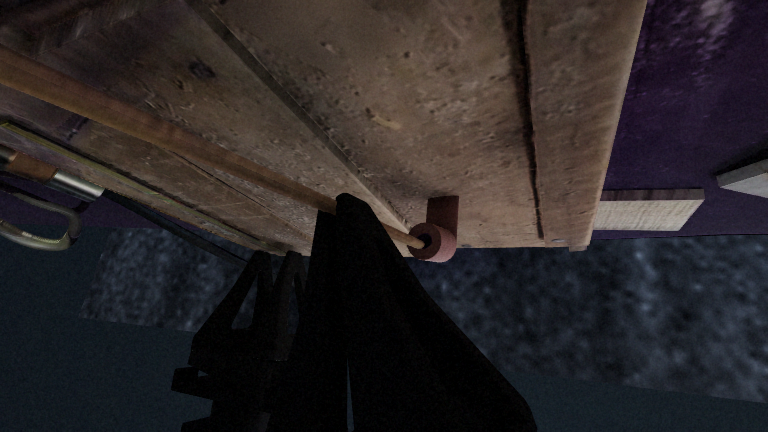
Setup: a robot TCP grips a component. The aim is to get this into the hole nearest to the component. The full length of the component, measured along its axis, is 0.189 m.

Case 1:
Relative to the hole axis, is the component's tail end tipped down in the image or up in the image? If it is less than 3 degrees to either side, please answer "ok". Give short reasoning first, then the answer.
Leading end at (420, 244)
50 mm back along its center line: (365, 221)
If it were straight, that would be at (359, 231)
The difference has a component of 11.3 px up in the image
At about 3.12 px/mm, that's 11.3 / 3.12 = 3.6 mm
Its tail end leans asin(3.6 / 50) = 4° that way, so its leading end points down in the image
Answer: Up

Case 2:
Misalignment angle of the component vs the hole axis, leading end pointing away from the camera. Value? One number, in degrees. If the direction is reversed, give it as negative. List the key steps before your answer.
Leading end at (420, 244)
50 mm back along its center line: (365, 221)
If it were straight, that would be at (359, 231)
The difference has a component of 2.7 px toward the camera
At about 2.65 px/mm, that's 2.7 / 2.65 = 1.0 mm
Its tail end leans asin(1.0 / 50) = 1° that way, so its leading end points away from the camera
Answer: +1

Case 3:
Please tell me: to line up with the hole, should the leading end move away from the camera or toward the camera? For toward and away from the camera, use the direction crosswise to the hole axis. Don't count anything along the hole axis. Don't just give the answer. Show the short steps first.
Leading end at (420, 244), hole at (423, 241)
Gap along the axis ≈ 1.0 mm
Pushed straight in, it lands at (420, 245)
Its miss has a component of 1.6 px away from the camera
Scale that way ≈ 2.13 px/mm
Offset = 1.6 / 2.13 = 0.8 mm
Answer: Toward

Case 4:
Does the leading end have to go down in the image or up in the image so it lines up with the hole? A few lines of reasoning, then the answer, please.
Leading end at (420, 244), hole at (423, 241)
Gap along the axis ≈ 1.0 mm
Pushed straight in, it lands at (420, 245)
Its miss has a component of 4.6 px down in the image
Scale that way ≈ 2.3 px/mm
Offset = 4.6 / 2.3 = 2.0 mm
Answer: Up

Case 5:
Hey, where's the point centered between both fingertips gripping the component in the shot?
(343, 202)

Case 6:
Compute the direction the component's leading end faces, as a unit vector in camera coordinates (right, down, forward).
[0.43, 0.22, 0.87]

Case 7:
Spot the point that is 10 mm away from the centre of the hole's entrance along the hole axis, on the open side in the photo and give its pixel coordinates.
(414, 238)

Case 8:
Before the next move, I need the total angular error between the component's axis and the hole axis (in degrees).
4
